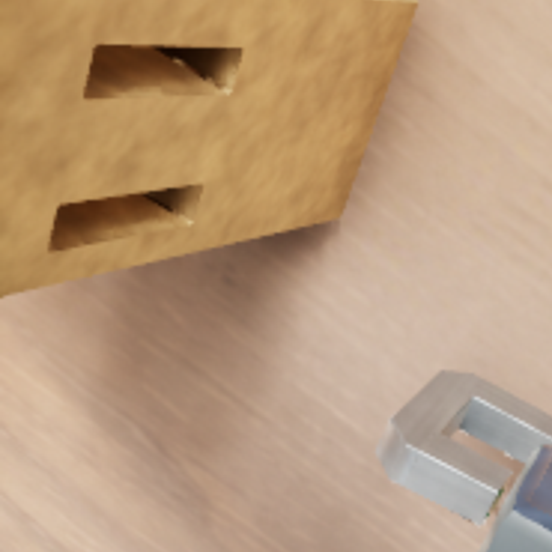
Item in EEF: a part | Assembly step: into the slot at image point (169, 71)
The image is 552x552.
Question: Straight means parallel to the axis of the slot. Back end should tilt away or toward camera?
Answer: toward
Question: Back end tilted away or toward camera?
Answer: away
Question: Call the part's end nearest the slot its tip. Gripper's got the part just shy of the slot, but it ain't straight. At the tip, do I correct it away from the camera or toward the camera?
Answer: Away
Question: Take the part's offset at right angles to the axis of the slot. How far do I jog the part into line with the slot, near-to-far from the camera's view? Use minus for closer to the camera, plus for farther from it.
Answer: -6.2 mm
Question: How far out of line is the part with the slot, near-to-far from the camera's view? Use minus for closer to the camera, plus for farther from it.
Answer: +6.2 mm
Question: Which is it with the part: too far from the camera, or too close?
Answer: Too far from the camera, 6.2 mm.
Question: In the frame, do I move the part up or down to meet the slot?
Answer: up
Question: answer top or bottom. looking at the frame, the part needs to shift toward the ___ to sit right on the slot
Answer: top
